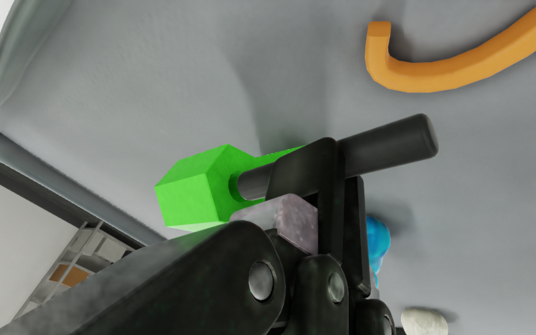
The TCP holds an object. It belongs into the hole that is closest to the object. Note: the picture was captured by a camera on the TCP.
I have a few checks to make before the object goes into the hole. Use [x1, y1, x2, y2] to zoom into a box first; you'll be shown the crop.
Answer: [200, 150, 300, 250]
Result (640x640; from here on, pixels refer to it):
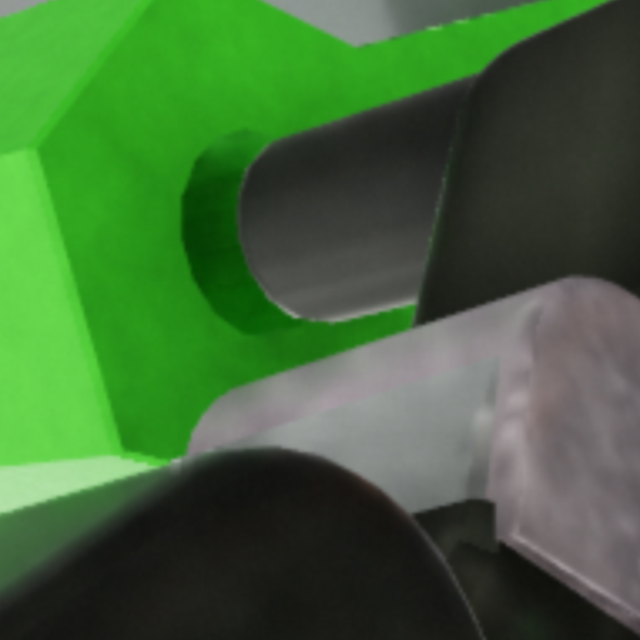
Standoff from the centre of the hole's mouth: 7 mm
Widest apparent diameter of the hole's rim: 211 px
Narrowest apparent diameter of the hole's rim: 146 px
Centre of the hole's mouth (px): (259, 232)

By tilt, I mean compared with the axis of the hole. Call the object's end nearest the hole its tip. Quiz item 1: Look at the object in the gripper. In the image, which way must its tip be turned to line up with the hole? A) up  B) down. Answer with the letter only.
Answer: A
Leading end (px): (293, 233)

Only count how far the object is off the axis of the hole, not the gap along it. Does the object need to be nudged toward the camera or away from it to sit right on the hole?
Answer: Away from it

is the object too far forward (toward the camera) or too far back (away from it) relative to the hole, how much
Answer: too far forward, 4 mm
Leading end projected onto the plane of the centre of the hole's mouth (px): (216, 248)
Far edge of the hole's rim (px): (328, 218)
